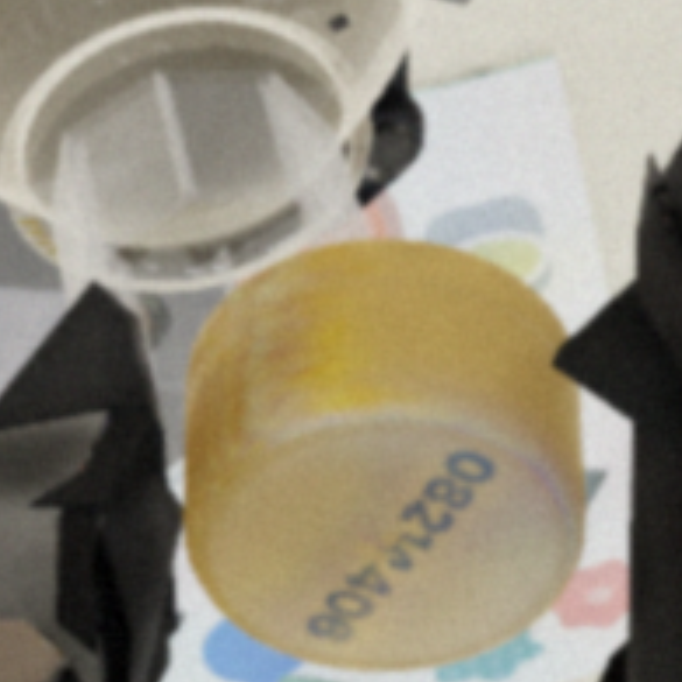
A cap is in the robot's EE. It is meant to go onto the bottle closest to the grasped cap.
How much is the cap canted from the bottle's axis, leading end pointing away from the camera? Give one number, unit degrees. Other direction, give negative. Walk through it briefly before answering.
If it were straight, the cap would be seen about 50° from end-on
It's seen about 44° from end-on
Its rear end leans 50 - 44 = 6° toward the camera, so its leading end points away from the camera
=> 6
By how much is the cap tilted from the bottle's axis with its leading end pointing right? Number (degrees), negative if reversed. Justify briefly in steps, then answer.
Leading end at (382, 381)
10 mm back along its center line: (384, 477)
If it were straight, that would be at (414, 482)
The difference has a component of 27.7 px left
At about 13.85 px/mm, that's 27.7 / 13.85 = 2.0 mm
Its rear end leans asin(2.0 / 10) = 12° that way, so its leading end points right
=> 12
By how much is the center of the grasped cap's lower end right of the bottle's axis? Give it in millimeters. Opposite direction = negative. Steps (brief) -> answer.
Leading end at (382, 381), bottle at (223, 295)
Gap along the axis ≈ 12.6 mm
Pushed straight on, it lands at (345, 262)
Its miss has a component of 126.4 px right
Scale that way ≈ 12.93 px/mm
Offset = 126.4 / 12.93 = 9.8 mm
=> 9.8
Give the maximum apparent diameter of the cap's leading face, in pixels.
389 px
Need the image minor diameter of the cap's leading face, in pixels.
280 px
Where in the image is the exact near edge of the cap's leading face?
(348, 236)
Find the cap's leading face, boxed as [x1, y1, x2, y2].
[187, 235, 577, 514]
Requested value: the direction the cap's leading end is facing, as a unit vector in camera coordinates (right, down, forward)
[-0.01, -0.69, 0.72]
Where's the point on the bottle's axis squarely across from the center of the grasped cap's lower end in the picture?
(256, 416)
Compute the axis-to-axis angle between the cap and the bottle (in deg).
13°
